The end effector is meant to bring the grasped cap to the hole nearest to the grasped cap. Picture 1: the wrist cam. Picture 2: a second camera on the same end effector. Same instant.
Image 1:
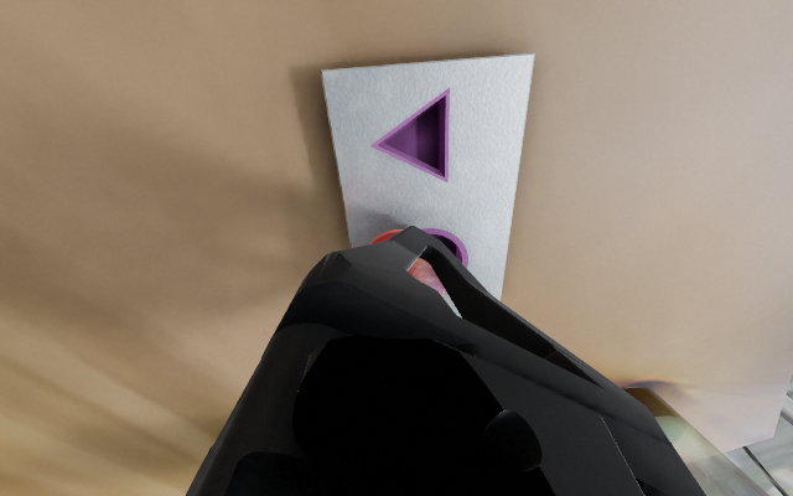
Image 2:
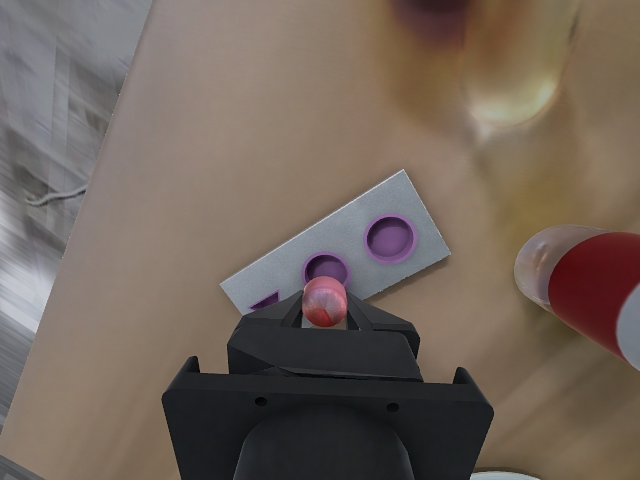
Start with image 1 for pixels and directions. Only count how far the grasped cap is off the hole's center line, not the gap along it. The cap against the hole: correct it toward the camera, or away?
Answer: away
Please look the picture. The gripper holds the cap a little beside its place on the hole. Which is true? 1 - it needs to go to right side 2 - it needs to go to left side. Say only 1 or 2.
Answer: 1
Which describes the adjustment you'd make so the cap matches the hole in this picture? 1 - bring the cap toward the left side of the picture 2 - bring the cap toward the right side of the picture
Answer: 2
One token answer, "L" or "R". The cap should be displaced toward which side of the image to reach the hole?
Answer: R
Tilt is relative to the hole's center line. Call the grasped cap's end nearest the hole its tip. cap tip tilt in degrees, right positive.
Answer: 5.4
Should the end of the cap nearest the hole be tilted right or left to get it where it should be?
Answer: left
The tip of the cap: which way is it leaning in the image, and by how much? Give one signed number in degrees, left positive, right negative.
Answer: -5.4°
